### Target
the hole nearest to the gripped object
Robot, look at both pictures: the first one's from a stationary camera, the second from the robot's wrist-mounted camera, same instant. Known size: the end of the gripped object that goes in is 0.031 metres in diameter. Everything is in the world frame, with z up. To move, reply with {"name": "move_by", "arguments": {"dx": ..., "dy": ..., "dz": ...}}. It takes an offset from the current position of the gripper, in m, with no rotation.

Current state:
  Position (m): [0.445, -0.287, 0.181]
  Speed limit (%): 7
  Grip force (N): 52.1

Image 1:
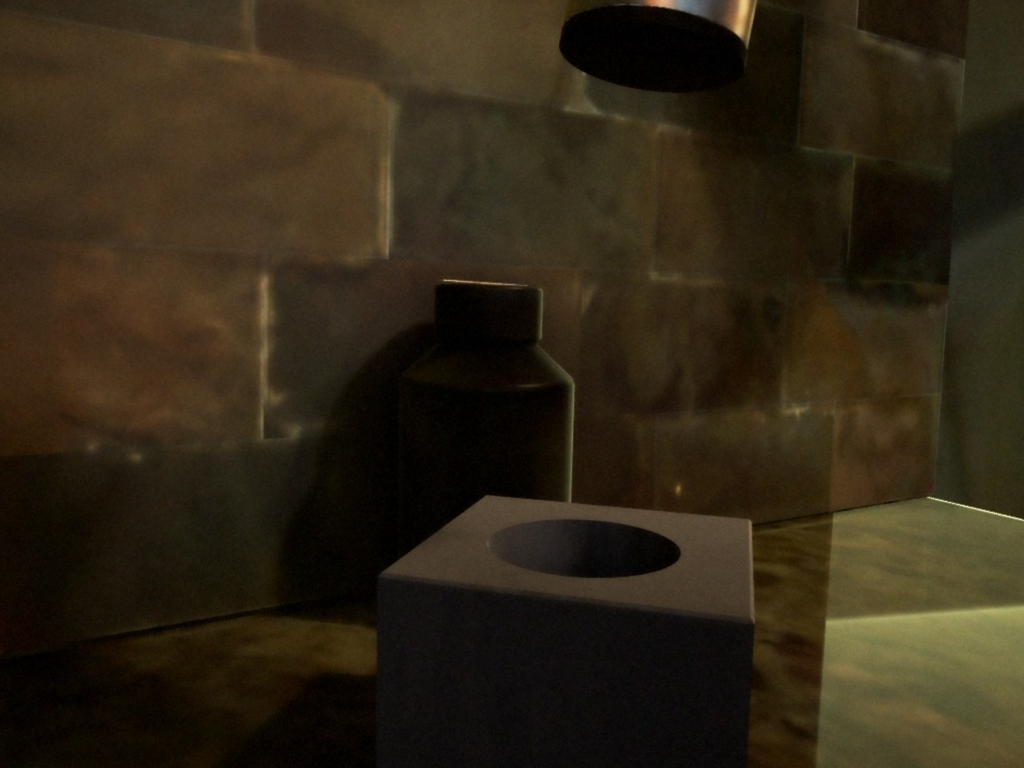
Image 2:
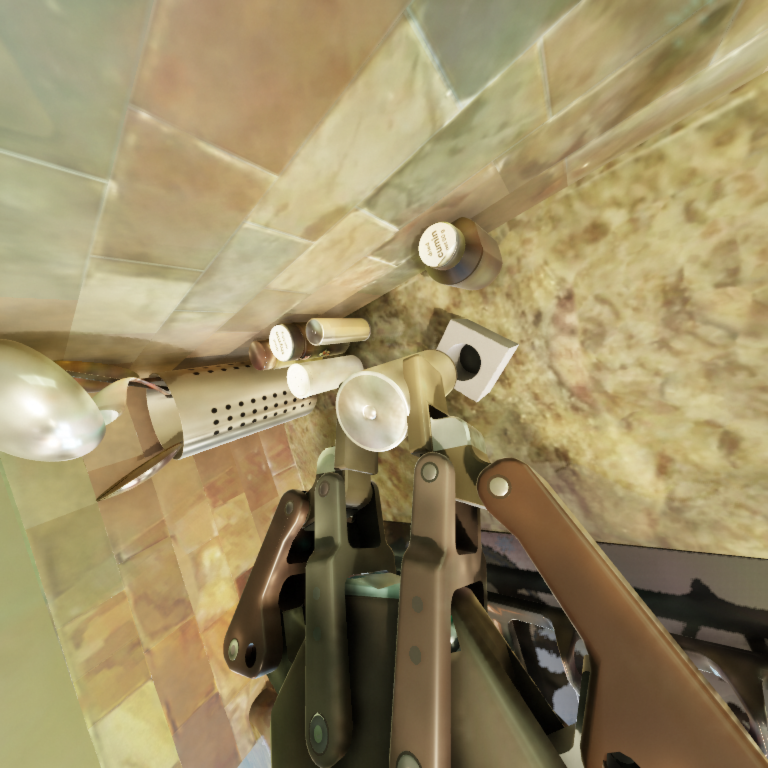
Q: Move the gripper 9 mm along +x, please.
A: {"name": "move_by", "arguments": {"dx": 0.009, "dy": 0.000, "dz": 0.000}}
